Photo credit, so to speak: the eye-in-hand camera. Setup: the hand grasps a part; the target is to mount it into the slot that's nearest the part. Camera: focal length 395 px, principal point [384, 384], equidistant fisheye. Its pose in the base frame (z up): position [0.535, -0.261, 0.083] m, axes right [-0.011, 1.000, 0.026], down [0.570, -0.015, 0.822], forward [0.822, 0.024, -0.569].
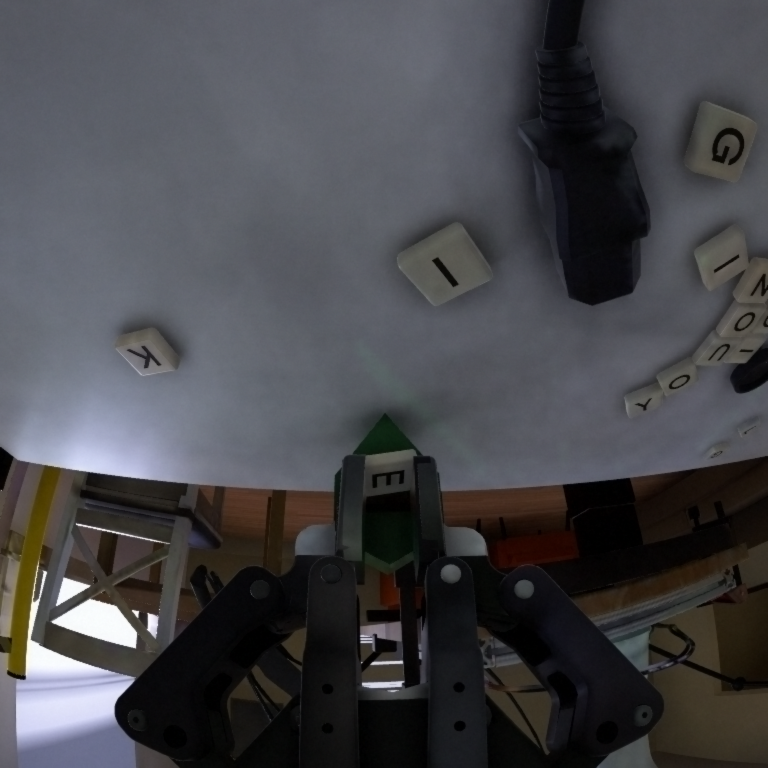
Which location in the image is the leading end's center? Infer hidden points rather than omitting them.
[388, 489]

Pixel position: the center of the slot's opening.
[388, 502]

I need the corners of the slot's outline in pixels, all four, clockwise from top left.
[360, 495], [415, 494], [416, 510], [360, 511]

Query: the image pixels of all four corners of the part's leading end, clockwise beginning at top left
[362, 487], [412, 480], [415, 490], [363, 498]

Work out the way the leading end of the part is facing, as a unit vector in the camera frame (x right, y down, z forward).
[-0.01, 0.76, 0.66]

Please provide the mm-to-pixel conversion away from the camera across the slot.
2.6

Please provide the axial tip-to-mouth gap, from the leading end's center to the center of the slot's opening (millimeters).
3 mm

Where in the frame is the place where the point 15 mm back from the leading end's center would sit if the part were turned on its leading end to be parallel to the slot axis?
[389, 474]

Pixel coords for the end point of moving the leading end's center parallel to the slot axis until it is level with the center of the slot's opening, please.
[388, 491]

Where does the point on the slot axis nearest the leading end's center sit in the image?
[388, 500]

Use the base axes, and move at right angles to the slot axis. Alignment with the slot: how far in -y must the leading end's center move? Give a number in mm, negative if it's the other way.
0

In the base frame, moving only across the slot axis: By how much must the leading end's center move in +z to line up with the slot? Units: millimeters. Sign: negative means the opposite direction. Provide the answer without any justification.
4

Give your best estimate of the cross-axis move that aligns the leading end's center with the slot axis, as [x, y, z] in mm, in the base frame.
[0.0, -0.3, 4.4]

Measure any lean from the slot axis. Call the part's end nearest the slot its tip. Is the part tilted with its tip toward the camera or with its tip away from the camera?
It's tilted 14° with its tip toward the camera.

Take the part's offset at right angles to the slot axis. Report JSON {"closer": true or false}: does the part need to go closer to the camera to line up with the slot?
{"closer": true}

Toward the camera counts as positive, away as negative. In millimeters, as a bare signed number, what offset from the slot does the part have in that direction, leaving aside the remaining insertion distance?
-4

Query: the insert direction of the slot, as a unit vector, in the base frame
[1.00, 0.00, 0.00]

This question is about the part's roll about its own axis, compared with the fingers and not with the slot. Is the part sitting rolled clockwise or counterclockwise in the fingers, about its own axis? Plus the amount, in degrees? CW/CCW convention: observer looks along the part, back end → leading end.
Counterclockwise, 11 degrees

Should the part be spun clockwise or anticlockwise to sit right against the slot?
clockwise

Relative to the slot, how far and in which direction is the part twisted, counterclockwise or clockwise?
It's twisted 9° counterclockwise.
